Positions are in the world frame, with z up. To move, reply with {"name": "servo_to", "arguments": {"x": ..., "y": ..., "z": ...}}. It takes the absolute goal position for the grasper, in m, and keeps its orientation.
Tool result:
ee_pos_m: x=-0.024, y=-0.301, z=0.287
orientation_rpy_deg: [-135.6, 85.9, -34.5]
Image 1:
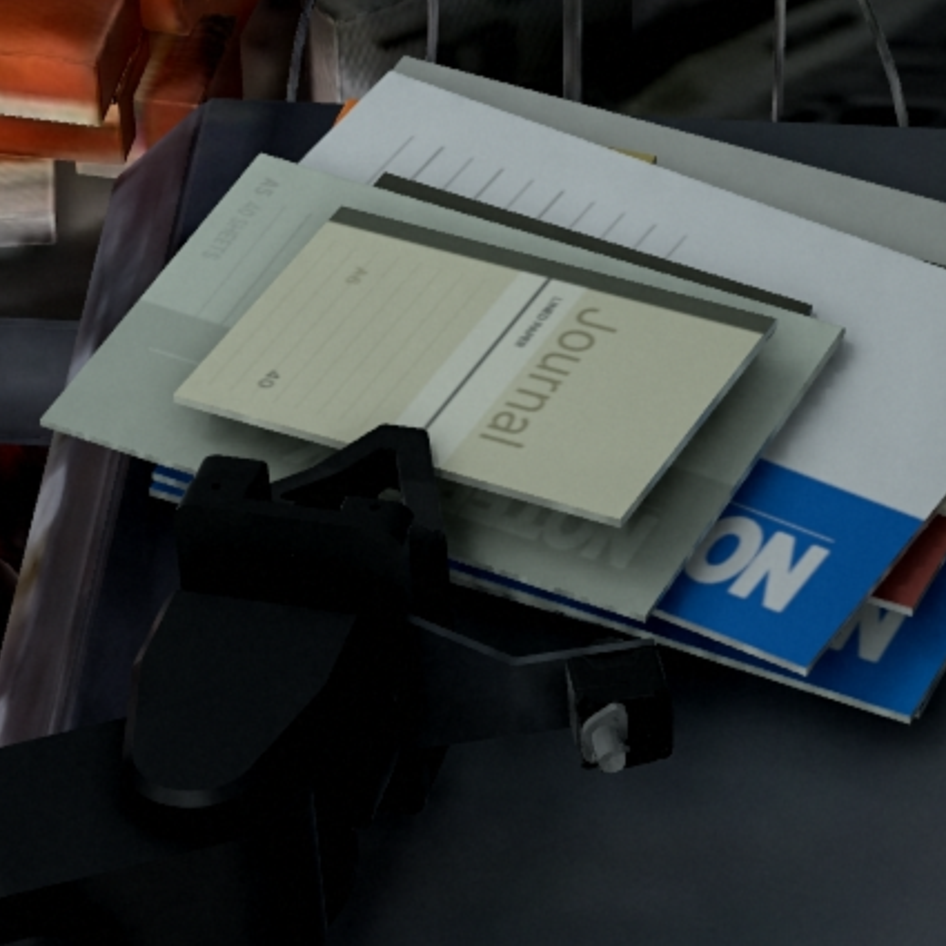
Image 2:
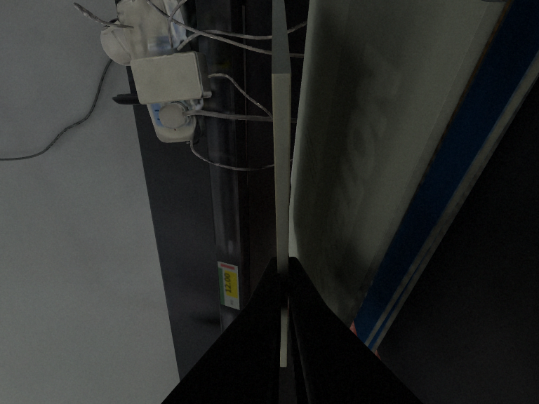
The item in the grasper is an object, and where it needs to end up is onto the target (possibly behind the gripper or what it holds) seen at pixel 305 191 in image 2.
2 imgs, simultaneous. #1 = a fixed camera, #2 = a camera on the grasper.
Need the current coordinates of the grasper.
x=-0.024, y=-0.301, z=0.287

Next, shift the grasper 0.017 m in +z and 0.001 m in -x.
{"name": "servo_to", "arguments": {"x": -0.025, "y": -0.301, "z": 0.304}}
